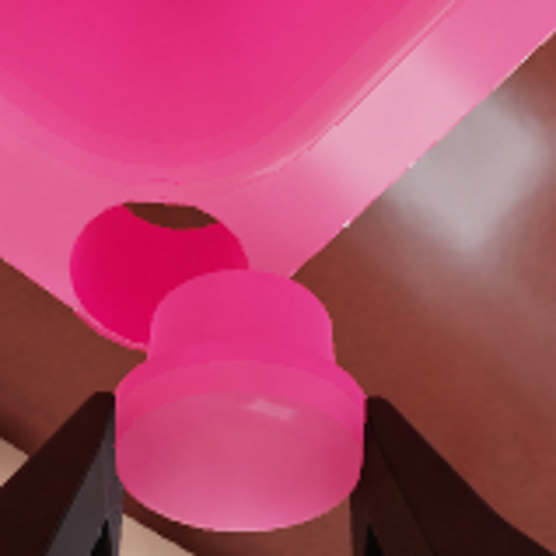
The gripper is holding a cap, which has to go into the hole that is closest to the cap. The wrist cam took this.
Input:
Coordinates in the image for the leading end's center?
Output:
(241, 333)
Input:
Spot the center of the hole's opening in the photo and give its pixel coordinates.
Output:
(159, 275)
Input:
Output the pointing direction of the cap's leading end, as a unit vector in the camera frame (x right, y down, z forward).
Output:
[0.03, -0.64, 0.77]
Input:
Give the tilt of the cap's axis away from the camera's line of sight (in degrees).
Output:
48°
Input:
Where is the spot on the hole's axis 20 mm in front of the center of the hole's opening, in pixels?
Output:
(143, 370)
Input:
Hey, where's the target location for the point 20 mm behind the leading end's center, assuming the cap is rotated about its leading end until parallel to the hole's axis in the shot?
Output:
(235, 445)
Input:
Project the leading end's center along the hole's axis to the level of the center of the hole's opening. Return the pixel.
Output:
(243, 280)
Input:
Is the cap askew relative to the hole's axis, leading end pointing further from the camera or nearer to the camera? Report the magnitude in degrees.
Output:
nearer, 11°
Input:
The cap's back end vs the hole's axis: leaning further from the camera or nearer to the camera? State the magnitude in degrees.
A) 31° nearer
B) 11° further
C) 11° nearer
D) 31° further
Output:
B
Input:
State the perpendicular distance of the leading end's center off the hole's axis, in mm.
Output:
11.1 mm
